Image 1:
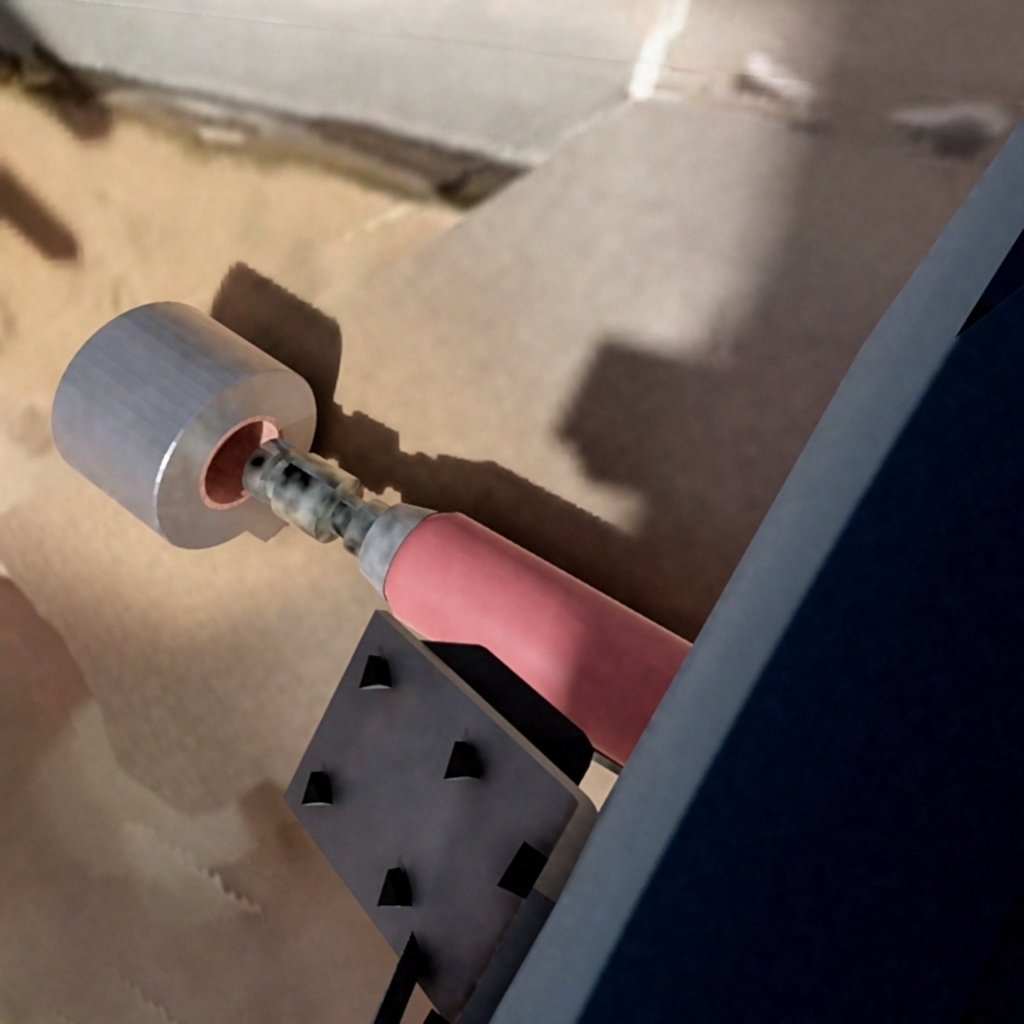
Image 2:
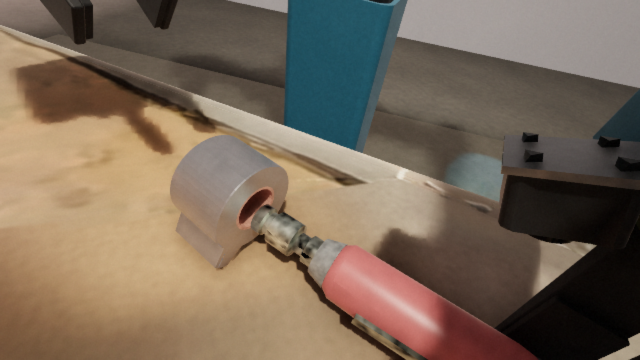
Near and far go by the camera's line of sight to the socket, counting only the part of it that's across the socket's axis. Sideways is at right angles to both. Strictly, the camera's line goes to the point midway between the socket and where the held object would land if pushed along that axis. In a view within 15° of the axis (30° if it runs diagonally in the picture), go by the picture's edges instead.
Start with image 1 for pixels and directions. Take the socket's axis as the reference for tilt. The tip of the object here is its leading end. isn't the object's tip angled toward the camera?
no
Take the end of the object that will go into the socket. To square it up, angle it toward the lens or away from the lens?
Toward the lens
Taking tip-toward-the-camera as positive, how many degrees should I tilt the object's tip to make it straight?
1.9 degrees
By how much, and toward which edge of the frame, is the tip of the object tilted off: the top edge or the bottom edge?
3.3° toward the bottom edge
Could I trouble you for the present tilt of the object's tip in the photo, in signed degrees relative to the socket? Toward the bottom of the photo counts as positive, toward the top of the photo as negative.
+3.3°
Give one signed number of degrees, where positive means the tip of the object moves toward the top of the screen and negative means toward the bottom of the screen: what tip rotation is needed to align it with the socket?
3.3
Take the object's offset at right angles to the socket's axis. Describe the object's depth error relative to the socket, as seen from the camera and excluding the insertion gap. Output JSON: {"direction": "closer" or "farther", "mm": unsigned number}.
{"direction": "farther", "mm": 4}
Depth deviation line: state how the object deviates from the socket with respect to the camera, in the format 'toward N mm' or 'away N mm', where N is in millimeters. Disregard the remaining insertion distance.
away 4 mm
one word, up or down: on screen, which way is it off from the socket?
up
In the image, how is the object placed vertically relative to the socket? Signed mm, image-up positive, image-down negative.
+2 mm
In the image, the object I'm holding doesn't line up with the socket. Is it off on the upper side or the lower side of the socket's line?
upper
